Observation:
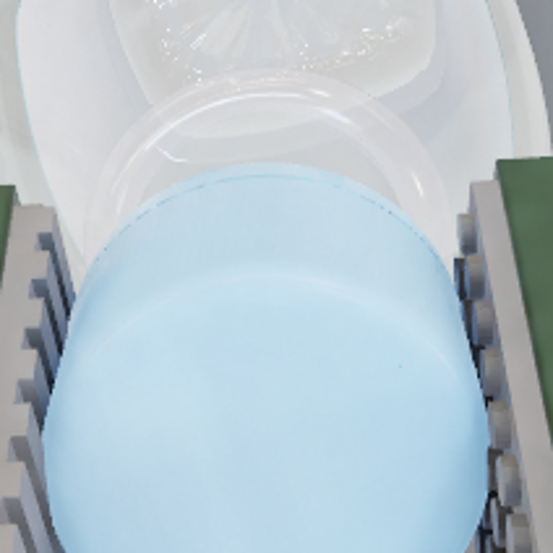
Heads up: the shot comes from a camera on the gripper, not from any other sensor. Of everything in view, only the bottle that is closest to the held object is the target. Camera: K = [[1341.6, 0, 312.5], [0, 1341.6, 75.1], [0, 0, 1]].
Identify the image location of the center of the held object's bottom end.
(267, 342)
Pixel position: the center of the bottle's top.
(269, 250)
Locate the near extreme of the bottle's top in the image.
(270, 69)
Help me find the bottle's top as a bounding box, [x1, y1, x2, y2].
[83, 70, 455, 418]
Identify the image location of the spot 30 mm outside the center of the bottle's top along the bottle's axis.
(269, 416)
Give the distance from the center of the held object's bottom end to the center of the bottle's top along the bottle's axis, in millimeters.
14 mm
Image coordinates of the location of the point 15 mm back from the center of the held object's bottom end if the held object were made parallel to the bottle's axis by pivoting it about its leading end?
(267, 437)
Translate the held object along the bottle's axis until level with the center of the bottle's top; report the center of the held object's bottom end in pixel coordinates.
(268, 274)
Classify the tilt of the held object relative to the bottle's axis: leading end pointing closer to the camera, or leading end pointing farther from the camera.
closer
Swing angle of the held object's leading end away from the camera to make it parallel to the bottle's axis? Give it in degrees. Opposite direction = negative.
3
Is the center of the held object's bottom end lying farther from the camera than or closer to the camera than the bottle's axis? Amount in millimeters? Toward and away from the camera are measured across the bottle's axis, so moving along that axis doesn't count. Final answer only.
farther, 2 mm
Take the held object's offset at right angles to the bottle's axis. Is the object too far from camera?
Yes
